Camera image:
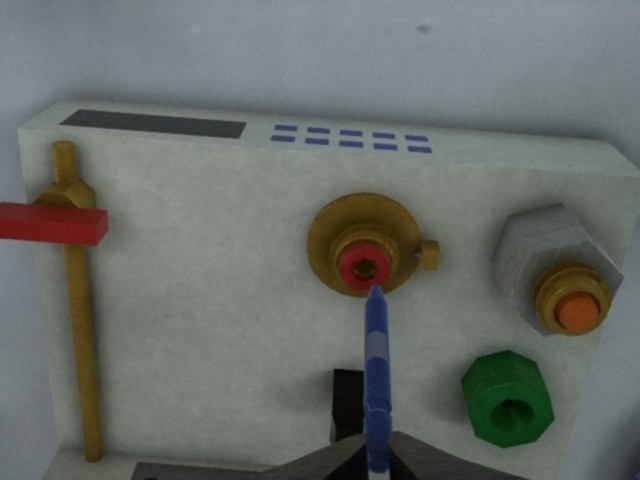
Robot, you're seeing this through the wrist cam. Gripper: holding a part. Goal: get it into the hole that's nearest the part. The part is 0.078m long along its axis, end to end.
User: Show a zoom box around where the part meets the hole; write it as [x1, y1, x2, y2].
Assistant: [310, 230, 420, 340]
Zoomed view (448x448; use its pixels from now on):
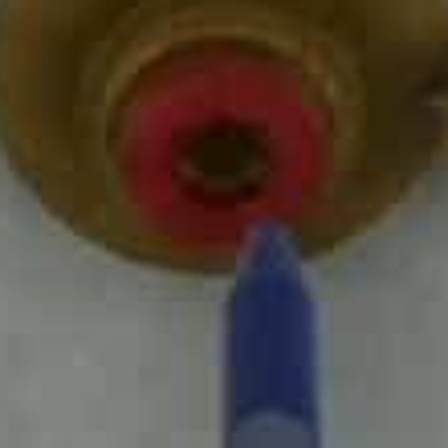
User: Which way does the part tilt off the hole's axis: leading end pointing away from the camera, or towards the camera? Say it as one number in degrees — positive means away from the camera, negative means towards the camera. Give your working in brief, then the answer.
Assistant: If it were straight, the part would be seen about 30° from end-on
It's seen about 35° from end-on
Its rear end leans 35 - 30 = 5° away from the camera, so its leading end points towards the camera
=> -5
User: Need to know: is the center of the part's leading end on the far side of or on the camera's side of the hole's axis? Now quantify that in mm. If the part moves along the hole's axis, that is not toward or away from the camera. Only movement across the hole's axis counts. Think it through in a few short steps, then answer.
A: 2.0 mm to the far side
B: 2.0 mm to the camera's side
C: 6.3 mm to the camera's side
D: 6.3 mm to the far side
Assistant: Leading end at (268, 236), hole at (222, 170)
Gap along the axis ≈ 8.3 mm
Pushed straight in, it lands at (264, 188)
Its miss has a component of 20.1 px away from the camera
Scale that way ≈ 10.01 px/mm
Offset = 20.1 / 10.01 = 2.0 mm
=> A
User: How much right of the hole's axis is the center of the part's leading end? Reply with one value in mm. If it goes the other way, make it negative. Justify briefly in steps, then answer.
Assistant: Leading end at (268, 236), hole at (222, 170)
Gap along the axis ≈ 8.3 mm
Pushed straight in, it lands at (264, 188)
Its miss has a component of 41.8 px right
Scale that way ≈ 11.43 px/mm
Offset = 41.8 / 11.43 = 3.7 mm
=> 3.7
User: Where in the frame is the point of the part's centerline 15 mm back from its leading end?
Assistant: (269, 342)
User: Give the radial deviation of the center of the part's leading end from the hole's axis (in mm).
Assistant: 4.2 mm
